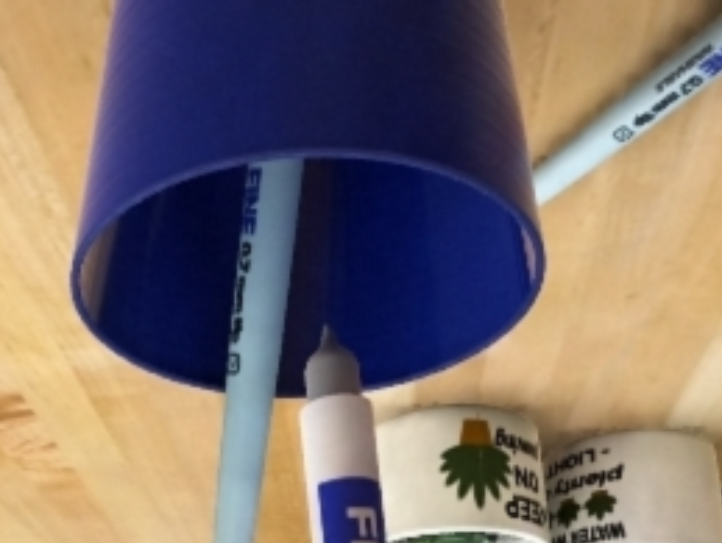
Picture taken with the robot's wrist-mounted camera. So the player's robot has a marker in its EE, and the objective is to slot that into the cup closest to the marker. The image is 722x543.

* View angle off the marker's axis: 62 deg
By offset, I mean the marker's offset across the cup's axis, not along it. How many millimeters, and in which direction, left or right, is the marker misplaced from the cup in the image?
4 mm, right
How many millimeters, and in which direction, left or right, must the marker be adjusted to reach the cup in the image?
4 mm, left
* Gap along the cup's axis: 12 mm
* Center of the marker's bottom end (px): (327, 325)
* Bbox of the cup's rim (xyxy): [79, 158, 536, 395]
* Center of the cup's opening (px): (301, 299)
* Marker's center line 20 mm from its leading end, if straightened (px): (327, 440)
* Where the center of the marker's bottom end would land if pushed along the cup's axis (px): (327, 260)
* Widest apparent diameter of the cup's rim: 458 px
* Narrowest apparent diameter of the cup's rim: 235 px
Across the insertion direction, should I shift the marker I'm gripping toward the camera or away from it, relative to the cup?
I should shift it away from the camera.
